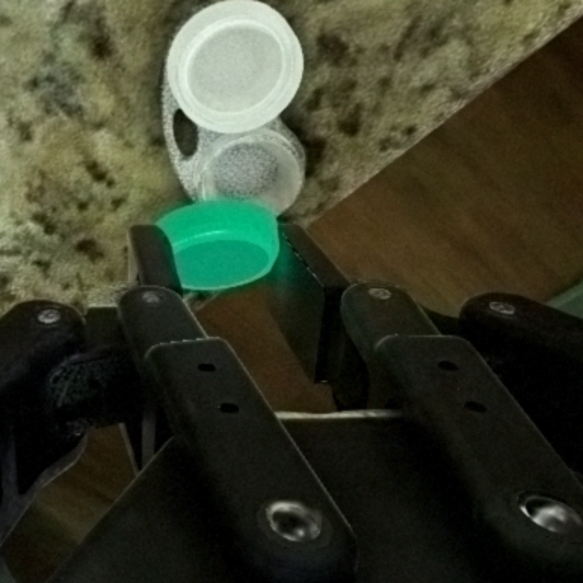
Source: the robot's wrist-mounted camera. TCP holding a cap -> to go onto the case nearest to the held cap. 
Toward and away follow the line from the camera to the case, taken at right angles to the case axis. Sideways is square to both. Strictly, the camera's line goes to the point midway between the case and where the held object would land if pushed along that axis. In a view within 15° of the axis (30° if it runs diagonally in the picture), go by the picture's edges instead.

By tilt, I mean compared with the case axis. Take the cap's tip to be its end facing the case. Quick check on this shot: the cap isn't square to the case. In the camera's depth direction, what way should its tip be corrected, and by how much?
Away from the camera, 24°
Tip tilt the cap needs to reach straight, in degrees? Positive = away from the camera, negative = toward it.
+24°
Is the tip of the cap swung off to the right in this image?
Yes.
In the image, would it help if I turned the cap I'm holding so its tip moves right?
No
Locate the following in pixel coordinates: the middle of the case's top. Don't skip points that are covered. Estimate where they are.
(250, 183)
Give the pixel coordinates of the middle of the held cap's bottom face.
(211, 233)
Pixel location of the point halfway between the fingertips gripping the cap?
(211, 258)
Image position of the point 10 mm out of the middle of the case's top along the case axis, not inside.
(260, 204)
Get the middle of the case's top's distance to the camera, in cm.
18.6 cm
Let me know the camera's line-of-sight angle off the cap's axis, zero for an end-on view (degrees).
61
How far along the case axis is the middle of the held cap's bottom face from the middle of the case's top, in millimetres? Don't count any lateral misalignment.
16.4 mm
